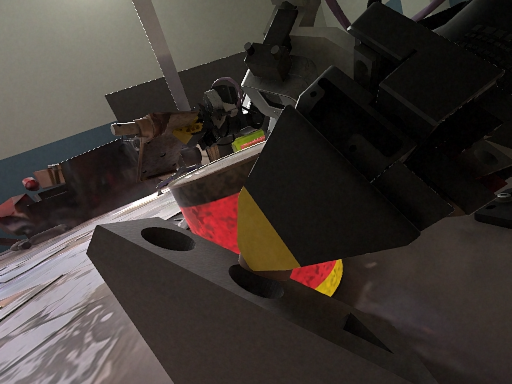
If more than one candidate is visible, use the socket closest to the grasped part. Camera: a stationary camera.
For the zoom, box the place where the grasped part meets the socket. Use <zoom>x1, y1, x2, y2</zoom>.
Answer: <zoom>190, 220, 300, 330</zoom>
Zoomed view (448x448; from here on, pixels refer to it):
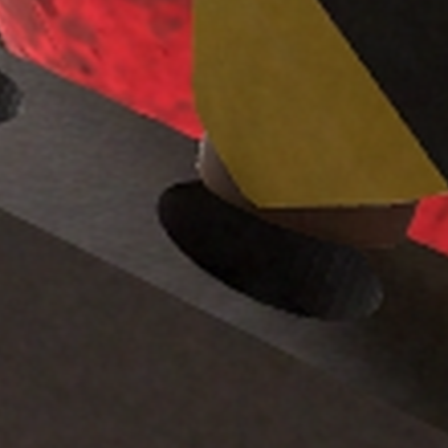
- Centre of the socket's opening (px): (269, 243)
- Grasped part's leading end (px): (297, 206)
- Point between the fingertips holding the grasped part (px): (283, 137)
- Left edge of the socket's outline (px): (161, 192)
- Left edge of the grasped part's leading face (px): (195, 170)
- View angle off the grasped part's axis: 78 degrees
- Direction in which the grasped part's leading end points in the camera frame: [-0.30, 0.95, -0.12]
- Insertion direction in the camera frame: [-0.36, 0.93, 0.04]
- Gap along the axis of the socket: 6.5 mm
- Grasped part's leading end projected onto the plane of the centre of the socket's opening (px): (280, 249)

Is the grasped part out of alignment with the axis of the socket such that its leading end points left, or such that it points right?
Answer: Right

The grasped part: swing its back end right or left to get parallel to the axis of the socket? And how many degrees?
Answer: Right, 5 degrees

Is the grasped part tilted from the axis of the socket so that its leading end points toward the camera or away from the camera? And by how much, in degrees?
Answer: Toward, 9 degrees

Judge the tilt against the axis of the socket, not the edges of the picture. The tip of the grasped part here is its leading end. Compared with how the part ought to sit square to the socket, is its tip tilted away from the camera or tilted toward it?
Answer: Toward it

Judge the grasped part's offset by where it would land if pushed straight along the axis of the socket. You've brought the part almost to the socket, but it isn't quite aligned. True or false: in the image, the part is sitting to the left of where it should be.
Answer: False

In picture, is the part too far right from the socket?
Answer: Yes
